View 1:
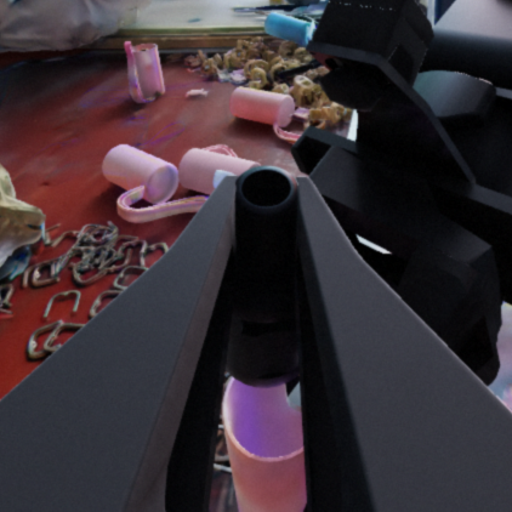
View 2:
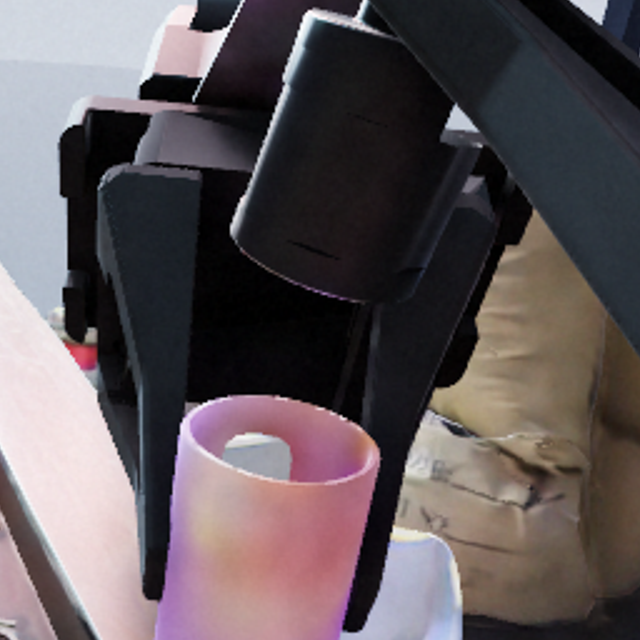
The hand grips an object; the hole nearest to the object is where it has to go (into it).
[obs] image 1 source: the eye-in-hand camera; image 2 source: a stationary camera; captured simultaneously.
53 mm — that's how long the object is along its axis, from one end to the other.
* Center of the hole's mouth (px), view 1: x=274, y=401
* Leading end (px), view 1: x=265, y=331
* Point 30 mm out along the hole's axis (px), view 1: x=265, y=322
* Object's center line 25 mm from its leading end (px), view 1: x=265, y=271
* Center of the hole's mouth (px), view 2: x=279, y=435
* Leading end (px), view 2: x=319, y=262
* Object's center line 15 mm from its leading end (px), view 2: x=360, y=162
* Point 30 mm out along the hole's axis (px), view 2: x=311, y=251
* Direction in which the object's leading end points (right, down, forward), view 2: [-0.26, 0.85, 0.46]
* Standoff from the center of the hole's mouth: 28.8 mm
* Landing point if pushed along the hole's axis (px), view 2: x=287, y=440
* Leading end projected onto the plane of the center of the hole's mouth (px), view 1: x=274, y=407

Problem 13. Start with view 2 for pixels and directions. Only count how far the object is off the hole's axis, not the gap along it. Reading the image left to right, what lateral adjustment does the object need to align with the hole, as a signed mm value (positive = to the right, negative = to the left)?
-1.3 mm

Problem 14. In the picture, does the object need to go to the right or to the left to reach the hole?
It needs to go to the left.

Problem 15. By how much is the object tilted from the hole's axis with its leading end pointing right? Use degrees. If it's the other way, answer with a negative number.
-11.5

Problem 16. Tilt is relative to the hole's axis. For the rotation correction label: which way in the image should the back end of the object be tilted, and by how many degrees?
Left, 11.5°

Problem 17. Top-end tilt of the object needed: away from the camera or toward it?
The top end needs tilting 2.1° away from the camera.

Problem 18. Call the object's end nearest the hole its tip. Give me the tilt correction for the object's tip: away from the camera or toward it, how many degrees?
Toward the camera, 2.1°

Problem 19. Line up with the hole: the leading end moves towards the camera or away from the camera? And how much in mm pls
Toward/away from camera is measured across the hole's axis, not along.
1.1 mm away

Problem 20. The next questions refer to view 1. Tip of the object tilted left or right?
Left

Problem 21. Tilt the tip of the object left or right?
Right
